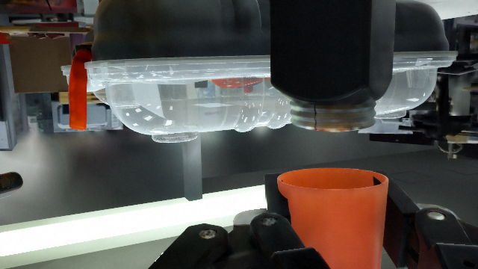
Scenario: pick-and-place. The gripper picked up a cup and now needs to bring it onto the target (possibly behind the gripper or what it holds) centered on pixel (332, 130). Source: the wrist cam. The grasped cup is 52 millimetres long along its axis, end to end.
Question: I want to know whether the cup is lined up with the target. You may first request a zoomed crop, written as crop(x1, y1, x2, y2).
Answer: crop(210, 59, 420, 269)
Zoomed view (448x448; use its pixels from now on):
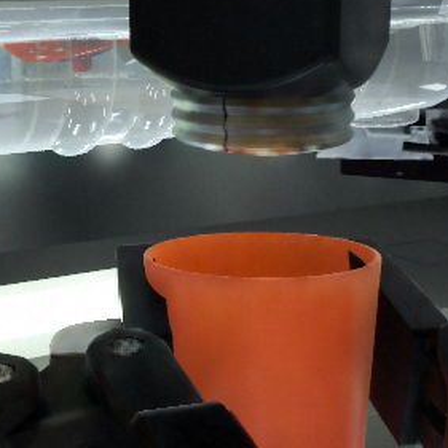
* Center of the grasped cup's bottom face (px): (258, 250)
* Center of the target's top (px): (262, 151)
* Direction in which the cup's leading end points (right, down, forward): [-0.05, -1.00, -0.08]
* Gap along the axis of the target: 17.1 mm
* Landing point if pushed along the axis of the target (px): (260, 153)
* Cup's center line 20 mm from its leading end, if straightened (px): (257, 358)
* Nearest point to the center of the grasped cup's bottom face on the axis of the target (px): (260, 247)

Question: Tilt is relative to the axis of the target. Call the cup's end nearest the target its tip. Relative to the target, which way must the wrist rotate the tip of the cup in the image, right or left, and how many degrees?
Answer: Right, 3 degrees

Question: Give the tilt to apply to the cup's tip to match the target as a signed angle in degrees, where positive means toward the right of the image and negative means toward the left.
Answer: +3°

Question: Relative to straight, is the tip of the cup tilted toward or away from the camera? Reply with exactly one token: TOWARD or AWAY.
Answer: AWAY

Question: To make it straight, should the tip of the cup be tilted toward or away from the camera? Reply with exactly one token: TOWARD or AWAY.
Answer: TOWARD
